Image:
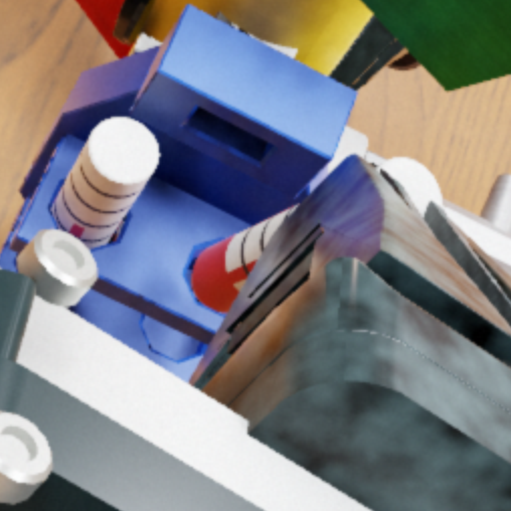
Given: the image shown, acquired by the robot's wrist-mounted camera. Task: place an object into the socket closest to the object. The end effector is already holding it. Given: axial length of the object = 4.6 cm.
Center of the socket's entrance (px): (222, 277)
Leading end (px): (214, 283)
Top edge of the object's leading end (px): (216, 254)
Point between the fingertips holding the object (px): (353, 215)
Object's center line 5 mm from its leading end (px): (231, 275)
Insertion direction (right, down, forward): [-0.33, 0.36, 0.87]
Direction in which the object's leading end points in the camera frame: [-0.48, 0.22, 0.85]
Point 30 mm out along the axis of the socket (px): (299, 190)
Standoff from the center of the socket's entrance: 9.0 mm
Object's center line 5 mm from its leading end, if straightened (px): (226, 269)
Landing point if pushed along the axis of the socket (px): (193, 306)
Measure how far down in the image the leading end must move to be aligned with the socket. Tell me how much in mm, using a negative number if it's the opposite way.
-4.8
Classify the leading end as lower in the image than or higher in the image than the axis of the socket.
Lower
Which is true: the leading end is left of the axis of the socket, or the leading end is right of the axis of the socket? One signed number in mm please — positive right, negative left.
-4.1
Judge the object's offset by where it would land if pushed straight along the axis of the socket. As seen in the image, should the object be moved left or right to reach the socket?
Right
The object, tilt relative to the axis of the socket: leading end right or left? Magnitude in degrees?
9° left
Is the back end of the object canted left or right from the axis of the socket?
Right
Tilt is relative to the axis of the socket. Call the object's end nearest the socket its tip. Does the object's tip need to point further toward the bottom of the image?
Yes
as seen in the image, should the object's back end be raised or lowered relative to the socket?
it should be raised.
